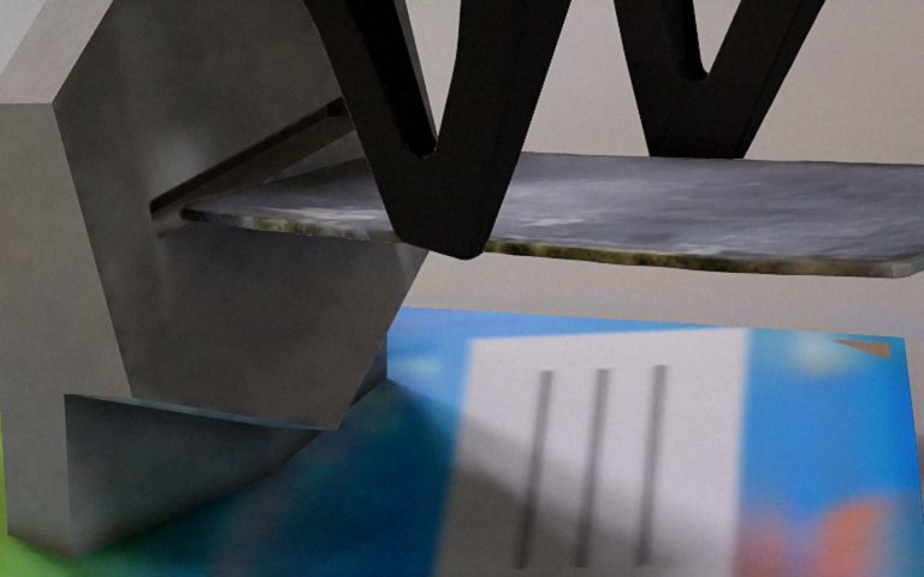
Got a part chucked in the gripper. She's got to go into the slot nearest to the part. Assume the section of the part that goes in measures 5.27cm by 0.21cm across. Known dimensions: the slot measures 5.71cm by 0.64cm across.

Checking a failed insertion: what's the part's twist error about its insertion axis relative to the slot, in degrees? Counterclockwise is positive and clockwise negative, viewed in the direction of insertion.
-9.5°
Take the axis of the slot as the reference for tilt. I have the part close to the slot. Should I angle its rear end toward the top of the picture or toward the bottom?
Top
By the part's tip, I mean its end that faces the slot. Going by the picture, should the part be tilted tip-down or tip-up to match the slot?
tip-down
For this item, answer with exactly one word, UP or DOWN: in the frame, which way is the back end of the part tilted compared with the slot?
DOWN
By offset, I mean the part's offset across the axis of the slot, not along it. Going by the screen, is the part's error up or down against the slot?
The error is down on the screen.
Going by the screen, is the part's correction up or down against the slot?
The correction is up on the screen.
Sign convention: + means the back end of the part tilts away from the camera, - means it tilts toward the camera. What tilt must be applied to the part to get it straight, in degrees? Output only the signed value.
+3.6
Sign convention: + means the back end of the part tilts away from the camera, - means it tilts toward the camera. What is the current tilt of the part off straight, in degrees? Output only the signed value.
-3.6
